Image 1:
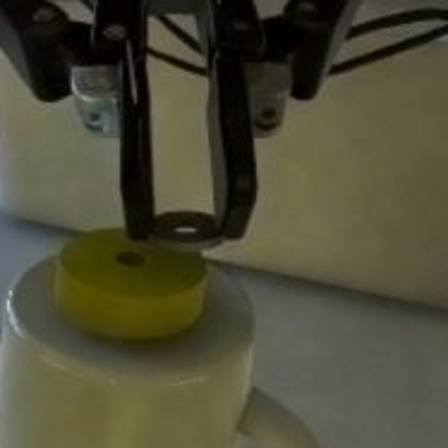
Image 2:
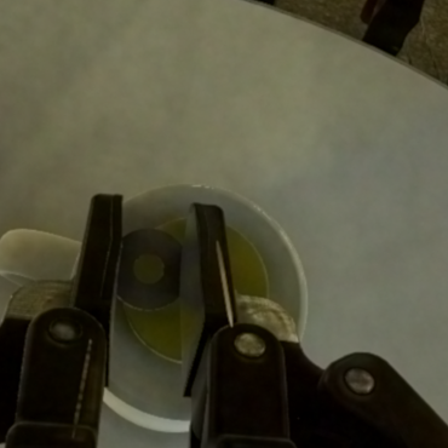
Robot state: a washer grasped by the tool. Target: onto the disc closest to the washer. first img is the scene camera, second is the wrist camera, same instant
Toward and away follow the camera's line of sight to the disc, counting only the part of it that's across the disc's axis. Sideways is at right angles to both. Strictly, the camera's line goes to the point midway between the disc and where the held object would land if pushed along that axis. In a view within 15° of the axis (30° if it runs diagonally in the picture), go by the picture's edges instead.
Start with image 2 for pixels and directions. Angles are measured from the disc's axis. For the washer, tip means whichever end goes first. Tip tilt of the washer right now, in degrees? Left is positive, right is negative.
+5°

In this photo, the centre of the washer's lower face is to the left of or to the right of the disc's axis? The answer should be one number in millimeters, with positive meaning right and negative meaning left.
-12

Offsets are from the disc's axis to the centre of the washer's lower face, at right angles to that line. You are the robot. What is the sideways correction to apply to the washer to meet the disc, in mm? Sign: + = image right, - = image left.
+12 mm
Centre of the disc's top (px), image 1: (132, 258)
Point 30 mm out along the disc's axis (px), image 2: (205, 264)

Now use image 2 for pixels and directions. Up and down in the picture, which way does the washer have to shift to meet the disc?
Down
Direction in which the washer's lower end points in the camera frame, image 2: [0.02, 0.21, 0.98]
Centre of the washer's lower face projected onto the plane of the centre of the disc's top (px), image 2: (148, 276)
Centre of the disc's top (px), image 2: (195, 288)
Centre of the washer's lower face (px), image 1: (185, 234)
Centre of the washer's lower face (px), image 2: (148, 270)
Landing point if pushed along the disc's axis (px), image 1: (181, 266)

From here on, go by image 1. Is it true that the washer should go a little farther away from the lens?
Yes

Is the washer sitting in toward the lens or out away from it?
in

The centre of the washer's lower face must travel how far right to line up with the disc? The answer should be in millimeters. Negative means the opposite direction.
-12
